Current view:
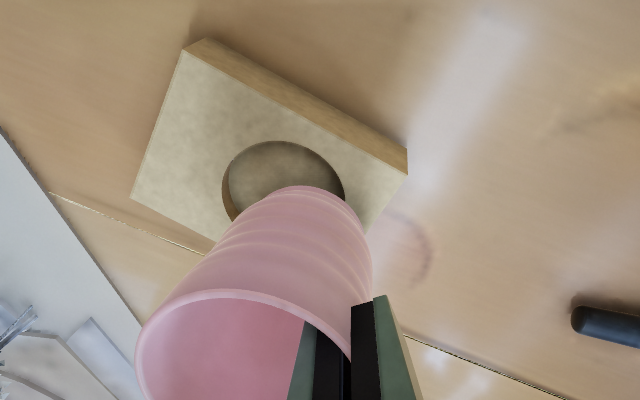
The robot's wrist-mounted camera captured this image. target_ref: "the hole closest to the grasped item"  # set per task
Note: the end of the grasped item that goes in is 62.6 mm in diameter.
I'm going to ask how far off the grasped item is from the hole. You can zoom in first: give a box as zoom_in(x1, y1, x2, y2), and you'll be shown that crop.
zoom_in(130, 10, 520, 400)
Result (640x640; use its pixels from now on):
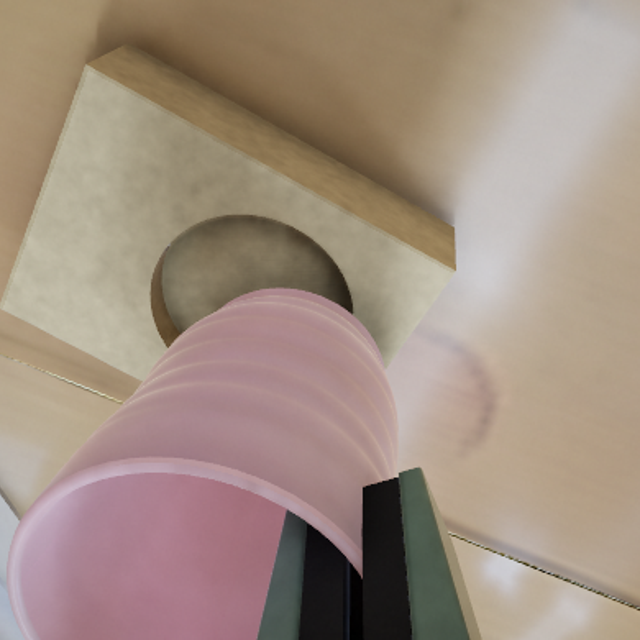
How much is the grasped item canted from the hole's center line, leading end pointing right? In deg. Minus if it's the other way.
2
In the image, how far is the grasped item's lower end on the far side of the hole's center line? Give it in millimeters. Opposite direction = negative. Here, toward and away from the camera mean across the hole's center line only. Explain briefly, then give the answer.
Leading end at [289, 374], hole at [250, 311]
Gap along the axis ≈ 6.8 mm
Pushed straight in, it lands at [293, 362]
Its miss has a component of 32.0 px to the far side
Scale that way ≈ 2.7 px/mm
Offset = 32.0 / 2.7 = 11.9 mm
So: 11.9
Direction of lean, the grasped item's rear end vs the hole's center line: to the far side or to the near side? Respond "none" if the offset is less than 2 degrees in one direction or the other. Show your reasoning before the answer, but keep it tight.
If it were straight, the grasped item would be seen about 35° from end-on
It's seen about 32° from end-on
Its rear end leans 35 - 32 = 3° to the near side, so its leading end points to the far side
So: near side
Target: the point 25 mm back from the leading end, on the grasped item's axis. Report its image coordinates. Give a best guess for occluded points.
[272, 418]
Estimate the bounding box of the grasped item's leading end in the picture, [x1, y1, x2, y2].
[198, 287, 384, 452]
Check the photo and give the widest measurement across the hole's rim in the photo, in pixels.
208
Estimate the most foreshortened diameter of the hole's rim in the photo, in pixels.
177
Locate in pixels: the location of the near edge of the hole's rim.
[282, 222]
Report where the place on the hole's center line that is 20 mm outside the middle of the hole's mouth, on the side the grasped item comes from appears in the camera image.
[235, 344]
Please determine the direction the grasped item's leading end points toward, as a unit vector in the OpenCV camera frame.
[0.17, -0.43, 0.89]
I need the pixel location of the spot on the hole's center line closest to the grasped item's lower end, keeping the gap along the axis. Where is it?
[245, 322]
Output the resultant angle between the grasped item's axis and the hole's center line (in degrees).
3
